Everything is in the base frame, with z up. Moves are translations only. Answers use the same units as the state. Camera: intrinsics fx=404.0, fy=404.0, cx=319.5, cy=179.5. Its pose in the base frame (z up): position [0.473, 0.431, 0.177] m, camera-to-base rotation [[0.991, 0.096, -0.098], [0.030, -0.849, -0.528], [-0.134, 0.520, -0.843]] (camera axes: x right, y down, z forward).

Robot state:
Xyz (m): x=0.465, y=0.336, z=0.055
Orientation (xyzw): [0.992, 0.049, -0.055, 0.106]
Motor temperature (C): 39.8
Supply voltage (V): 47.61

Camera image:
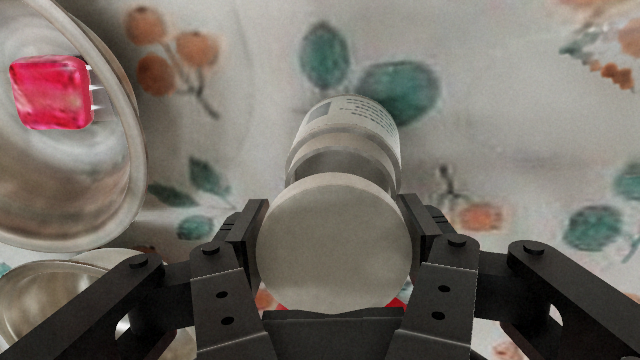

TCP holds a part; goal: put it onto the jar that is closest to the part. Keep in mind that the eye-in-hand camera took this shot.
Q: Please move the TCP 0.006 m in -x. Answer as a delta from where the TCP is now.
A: x=-0.006, y=0.000, z=0.000
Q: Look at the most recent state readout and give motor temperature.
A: 39.8 C
